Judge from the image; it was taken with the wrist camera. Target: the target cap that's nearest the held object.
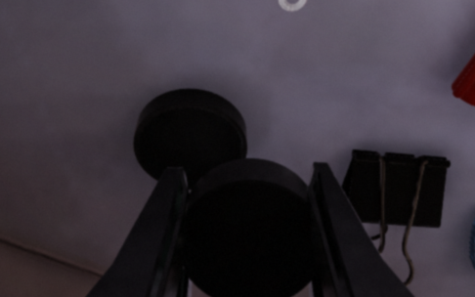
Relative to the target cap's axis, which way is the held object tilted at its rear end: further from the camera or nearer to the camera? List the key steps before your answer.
Leading end at (250,219)
10 mm back along its center line: (250,241)
If it were straight, that would be at (252,253)
The difference has a component of 9.8 px nearer to the camera
At about 2.9 px/mm, that's 9.8 / 2.9 = 3.4 mm
Its rear end leans asin(3.4 / 10) = 20° that way, so its leading end points further from the camera
Final answer: nearer

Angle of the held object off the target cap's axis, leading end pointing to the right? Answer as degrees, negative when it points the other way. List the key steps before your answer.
Leading end at (250,219)
10 mm back along its center line: (250,241)
If it were straight, that would be at (252,253)
The difference has a component of 2.4 px to the left
At about 4.55 px/mm, that's 2.4 / 4.55 = 0.5 mm
Its rear end leans asin(0.5 / 10) = 3° that way, so its leading end points to the right
Final answer: 3

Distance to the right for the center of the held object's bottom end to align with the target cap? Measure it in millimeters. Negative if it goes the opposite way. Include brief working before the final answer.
Leading end at (250,219), target cap at (190,150)
Gap along the axis ≈ 26.3 mm
Pushed straight on, it lands at (247,147)
Its miss has a component of 56.4 px to the right
Scale that way ≈ 3.64 px/mm
Offset = 56.4 / 3.64 = 15.5 mm
Final answer: -15.5

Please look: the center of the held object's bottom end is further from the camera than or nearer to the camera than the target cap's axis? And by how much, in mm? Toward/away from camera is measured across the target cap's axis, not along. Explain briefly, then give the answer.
Leading end at (250,219), target cap at (190,150)
Gap along the axis ≈ 26.3 mm
Pushed straight on, it lands at (247,147)
Its miss has a component of 4.1 px nearer to the camera
Scale that way ≈ 2.78 px/mm
Offset = 4.1 / 2.78 = 1.5 mm
Final answer: nearer, 1.5 mm
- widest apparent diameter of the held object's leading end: 133 px
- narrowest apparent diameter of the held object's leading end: 117 px
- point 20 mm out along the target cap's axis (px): (186,203)
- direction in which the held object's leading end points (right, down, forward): [0.02, -0.38, 0.92]
